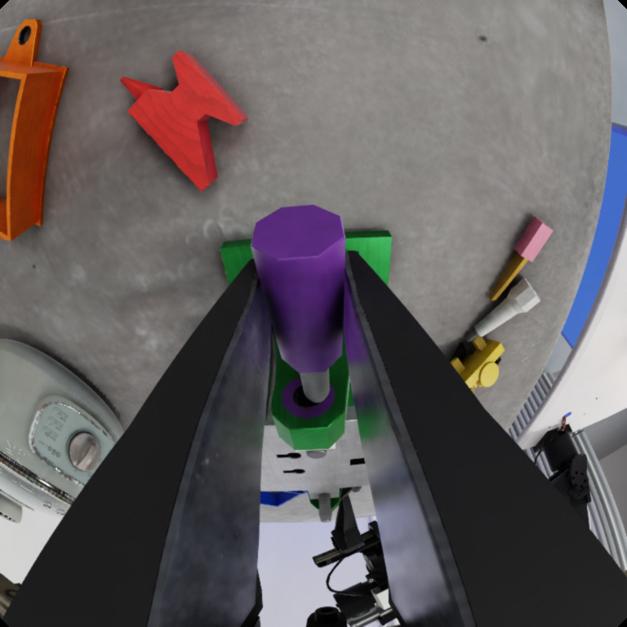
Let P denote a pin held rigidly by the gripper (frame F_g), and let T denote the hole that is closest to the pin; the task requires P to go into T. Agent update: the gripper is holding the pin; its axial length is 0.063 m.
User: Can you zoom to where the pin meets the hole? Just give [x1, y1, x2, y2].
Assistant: [250, 300, 400, 450]
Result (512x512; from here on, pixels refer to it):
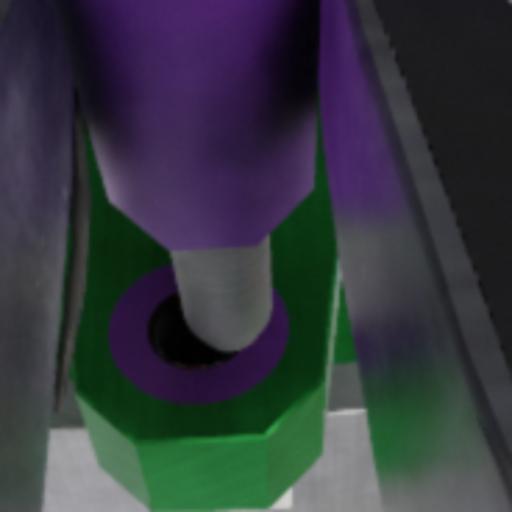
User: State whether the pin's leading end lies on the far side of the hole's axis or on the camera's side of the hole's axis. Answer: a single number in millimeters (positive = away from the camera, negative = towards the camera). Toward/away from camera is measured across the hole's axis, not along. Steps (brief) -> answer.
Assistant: Leading end at (229,323), hole at (198,328)
Gap along the axis ≈ 4.7 mm
Pushed straight in, it lands at (232,351)
Its miss has a component of 27.0 px towards the camera
Scale that way ≈ 8.16 px/mm
Offset = 27.0 / 8.16 = 3.3 mm
Answer: -3.3
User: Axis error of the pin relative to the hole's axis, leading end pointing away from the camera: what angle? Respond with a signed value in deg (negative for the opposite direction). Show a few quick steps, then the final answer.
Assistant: If it were straight, the pin would be seen about 36° from end-on
It's seen about 23° from end-on
Its tail end leans 36 - 23 = 13° towards the camera, so its leading end points away from the camera
Answer: +13
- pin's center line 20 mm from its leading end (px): (217,223)
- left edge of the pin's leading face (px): (194,328)
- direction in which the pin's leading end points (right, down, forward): [0.06, 0.62, 0.78]
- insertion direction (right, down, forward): [0.08, 0.78, 0.62]
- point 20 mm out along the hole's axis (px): (177,191)
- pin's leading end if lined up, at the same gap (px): (194,300)
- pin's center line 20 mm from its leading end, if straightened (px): (212,175)
